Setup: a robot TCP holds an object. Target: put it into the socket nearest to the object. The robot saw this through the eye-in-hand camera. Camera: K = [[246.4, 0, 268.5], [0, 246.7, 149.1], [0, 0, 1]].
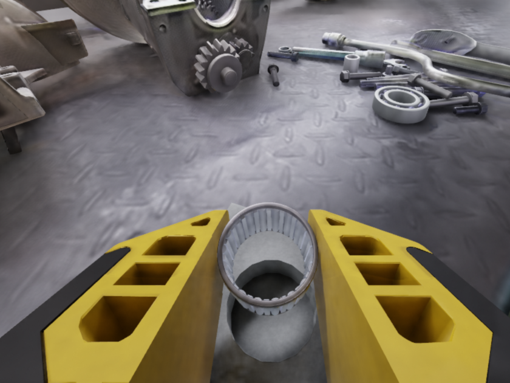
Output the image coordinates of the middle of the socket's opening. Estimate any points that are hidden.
(271, 303)
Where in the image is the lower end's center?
(268, 267)
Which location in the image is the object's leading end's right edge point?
(309, 263)
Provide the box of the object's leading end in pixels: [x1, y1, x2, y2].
[227, 227, 309, 316]
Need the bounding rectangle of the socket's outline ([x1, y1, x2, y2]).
[226, 259, 316, 361]
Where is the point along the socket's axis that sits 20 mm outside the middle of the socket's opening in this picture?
(269, 283)
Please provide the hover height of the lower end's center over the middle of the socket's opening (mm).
16.2 mm
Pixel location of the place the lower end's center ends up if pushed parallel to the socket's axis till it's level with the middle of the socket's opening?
(269, 284)
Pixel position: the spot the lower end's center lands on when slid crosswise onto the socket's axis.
(270, 287)
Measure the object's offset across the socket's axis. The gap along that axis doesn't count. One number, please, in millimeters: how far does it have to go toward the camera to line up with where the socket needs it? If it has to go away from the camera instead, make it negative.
+7.5 mm
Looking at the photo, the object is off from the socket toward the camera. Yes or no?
No
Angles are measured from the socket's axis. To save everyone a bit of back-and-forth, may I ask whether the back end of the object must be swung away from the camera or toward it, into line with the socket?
Away
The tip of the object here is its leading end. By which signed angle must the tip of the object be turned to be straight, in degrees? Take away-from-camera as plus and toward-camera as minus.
-10°
